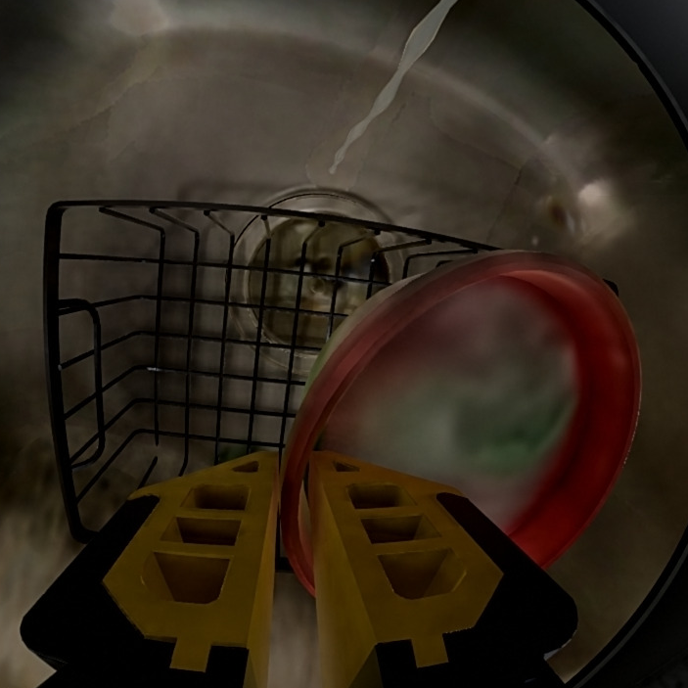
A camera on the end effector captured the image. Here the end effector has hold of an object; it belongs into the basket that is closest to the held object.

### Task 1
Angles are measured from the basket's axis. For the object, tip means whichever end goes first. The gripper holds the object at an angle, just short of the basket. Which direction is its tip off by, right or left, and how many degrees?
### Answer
Left, 2.9 degrees
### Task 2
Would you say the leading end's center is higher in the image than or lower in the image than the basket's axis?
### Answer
higher
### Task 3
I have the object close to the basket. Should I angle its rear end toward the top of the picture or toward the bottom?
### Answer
Top
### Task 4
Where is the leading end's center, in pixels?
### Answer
[441, 416]
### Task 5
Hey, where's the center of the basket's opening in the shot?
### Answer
[347, 422]
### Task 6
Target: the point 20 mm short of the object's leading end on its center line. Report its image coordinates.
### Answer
[468, 444]
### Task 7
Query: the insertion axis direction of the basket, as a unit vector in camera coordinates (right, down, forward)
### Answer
[-0.02, -0.27, 0.96]
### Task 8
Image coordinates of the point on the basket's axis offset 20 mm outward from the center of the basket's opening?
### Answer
[356, 444]
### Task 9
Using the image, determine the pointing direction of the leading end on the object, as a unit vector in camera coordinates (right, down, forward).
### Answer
[-0.07, -0.30, 0.95]
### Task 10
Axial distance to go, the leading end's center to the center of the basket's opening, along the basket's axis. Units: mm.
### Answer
36 mm
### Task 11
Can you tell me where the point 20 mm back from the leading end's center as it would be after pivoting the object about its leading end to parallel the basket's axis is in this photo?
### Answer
[466, 443]
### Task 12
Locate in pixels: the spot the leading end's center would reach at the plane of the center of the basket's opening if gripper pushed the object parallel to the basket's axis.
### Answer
[408, 382]
